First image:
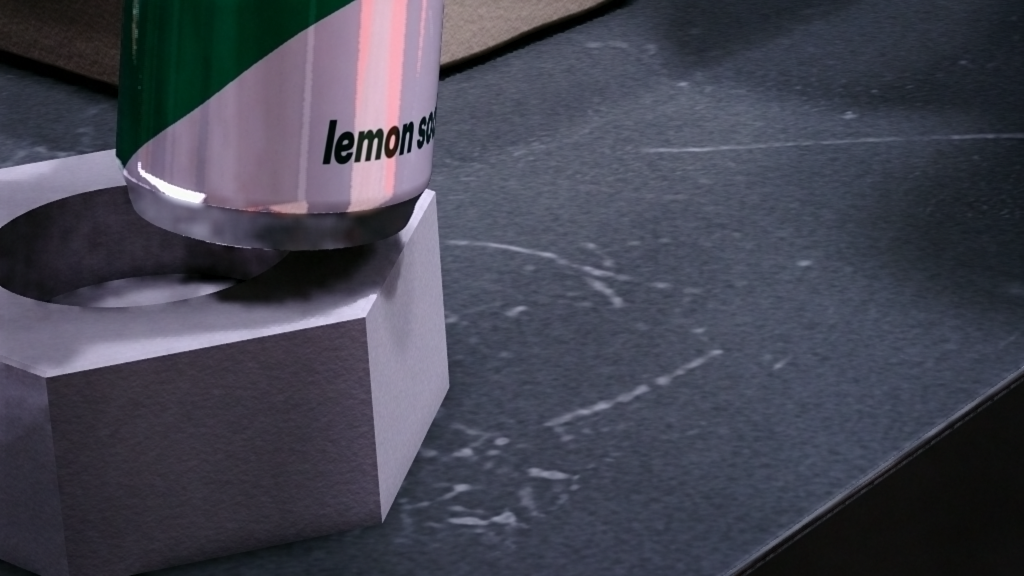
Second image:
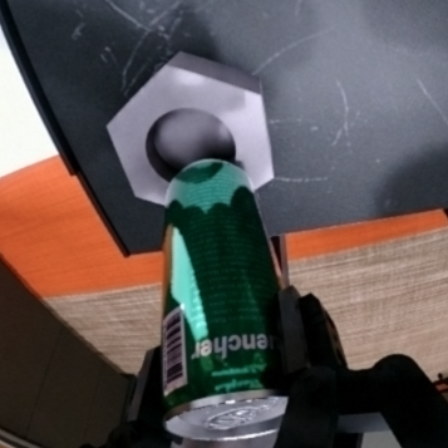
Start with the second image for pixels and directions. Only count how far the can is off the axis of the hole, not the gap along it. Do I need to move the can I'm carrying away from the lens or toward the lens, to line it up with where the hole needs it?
I need to move it toward the lens.
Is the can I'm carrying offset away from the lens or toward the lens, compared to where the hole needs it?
It's offset away from the lens.
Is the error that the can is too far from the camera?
Yes
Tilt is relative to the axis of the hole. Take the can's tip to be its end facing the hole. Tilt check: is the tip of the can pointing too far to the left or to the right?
left
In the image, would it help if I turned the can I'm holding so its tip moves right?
Yes
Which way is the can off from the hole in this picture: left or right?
right
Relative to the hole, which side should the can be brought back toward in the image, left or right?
Left
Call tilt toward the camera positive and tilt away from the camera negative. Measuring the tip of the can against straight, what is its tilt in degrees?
-3.1°
